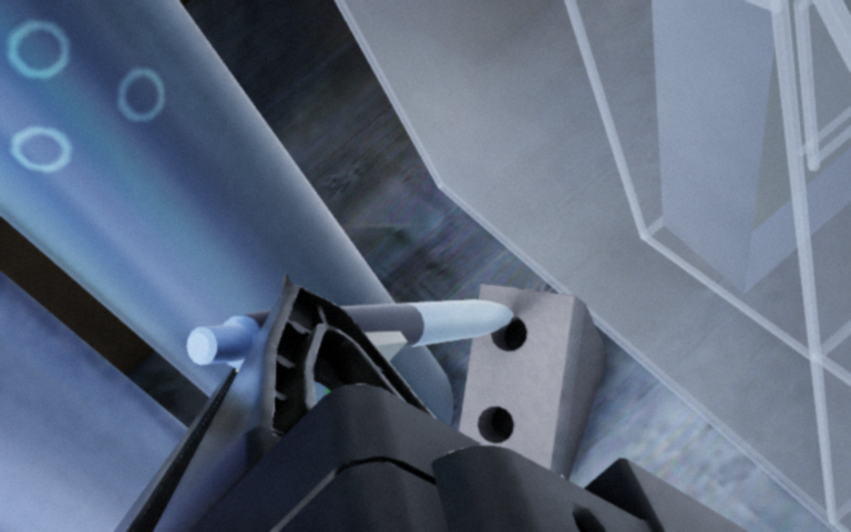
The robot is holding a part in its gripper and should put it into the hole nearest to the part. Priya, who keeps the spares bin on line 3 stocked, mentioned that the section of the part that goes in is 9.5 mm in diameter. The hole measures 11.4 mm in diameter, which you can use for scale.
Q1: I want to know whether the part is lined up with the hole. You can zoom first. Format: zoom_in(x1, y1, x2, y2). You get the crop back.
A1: zoom_in(450, 270, 580, 400)
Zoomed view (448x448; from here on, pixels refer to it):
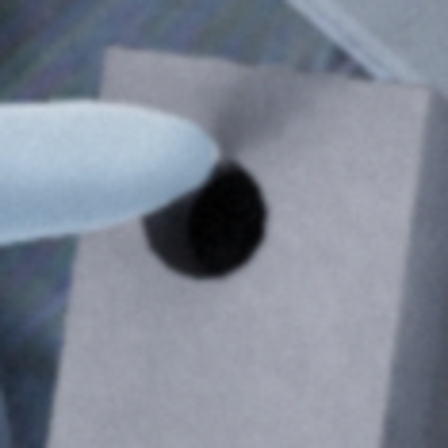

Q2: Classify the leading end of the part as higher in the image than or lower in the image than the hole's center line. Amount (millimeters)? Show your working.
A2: Leading end at [205, 153], hole at [204, 216]
Gap along the axis ≈ 1.0 mm
Pushed straight in, it lands at [207, 154]
Its miss has a component of 62.4 px toward the top of the picture
Scale that way ≈ 11.1 px/mm
Offset = 62.4 / 11.1 = 5.6 mm
Answer: Higher, 5.6 mm

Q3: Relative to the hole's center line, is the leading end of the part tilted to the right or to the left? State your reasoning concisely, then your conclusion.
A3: Leading end at [205, 153]
30 mm back along its center line: [79, 165]
If it were straight, that would be at [136, 126]
The difference has a component of 58.7 px to the left
At about 12.14 px/mm, that's 58.7 / 12.14 = 4.8 mm
Its rear end leans asin(4.8 / 30) = 9° that way, so its leading end points to the right
Answer: Right

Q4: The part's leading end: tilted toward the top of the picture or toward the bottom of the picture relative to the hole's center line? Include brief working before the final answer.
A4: Leading end at [205, 153]
30 mm back along its center line: [79, 165]
If it were straight, that would be at [136, 126]
The difference has a component of 37.2 px toward the bottom of the picture
At about 12.38 px/mm, that's 37.2 / 12.38 = 3.0 mm
Its rear end leans asin(3.0 / 30) = 6° that way, so its leading end points toward the top of the picture
Answer: Up

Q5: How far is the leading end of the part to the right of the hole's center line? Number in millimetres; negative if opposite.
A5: 0.4
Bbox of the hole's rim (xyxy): [142, 153, 266, 279]
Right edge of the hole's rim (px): [267, 215]
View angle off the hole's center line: 11°
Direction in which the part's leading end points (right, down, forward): [0.43, 0.02, 0.90]
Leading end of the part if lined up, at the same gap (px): [202, 216]
